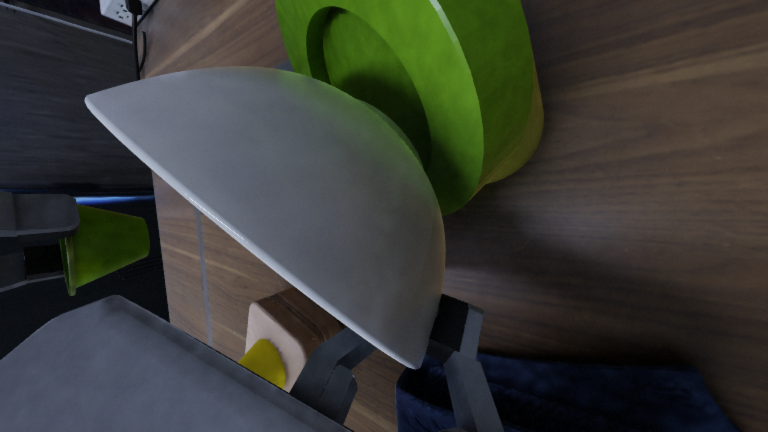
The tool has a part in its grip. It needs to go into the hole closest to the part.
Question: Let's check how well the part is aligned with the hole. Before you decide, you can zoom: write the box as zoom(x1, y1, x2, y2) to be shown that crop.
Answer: zoom(220, 0, 610, 390)
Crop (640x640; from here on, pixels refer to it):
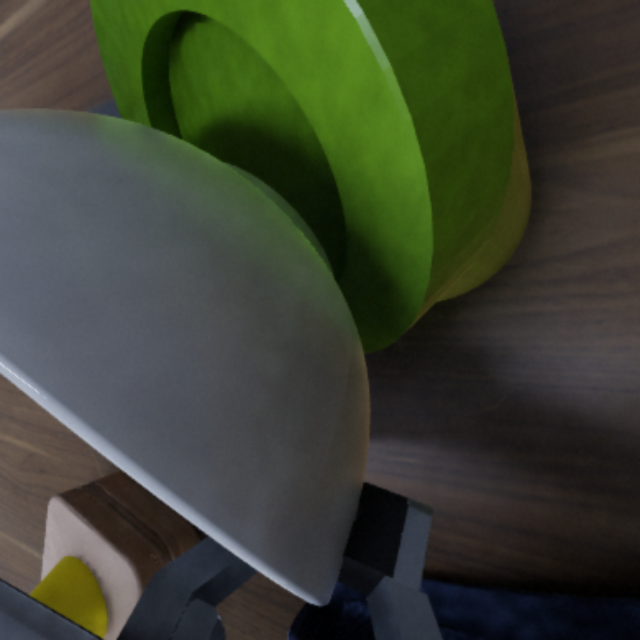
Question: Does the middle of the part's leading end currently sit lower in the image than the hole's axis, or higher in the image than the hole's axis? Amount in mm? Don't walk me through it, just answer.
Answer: 17.4 mm lower
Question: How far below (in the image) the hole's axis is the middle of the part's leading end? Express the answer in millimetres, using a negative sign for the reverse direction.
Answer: +17.4
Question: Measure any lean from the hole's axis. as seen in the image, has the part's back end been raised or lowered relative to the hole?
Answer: it's been lowered.
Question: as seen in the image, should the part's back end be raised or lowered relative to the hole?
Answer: it should be raised.
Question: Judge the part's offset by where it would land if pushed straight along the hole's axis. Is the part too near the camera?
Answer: No
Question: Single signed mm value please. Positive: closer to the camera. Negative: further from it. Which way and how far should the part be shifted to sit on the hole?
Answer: 3.0
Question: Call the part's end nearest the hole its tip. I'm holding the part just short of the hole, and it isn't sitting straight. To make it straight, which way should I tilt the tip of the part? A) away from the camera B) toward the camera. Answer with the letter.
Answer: B
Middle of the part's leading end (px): (255, 248)
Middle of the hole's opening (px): (236, 186)
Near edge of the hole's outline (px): (307, 117)
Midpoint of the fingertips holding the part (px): (351, 482)
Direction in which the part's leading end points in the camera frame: [0.61, -0.73, 0.30]
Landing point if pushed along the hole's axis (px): (266, 240)
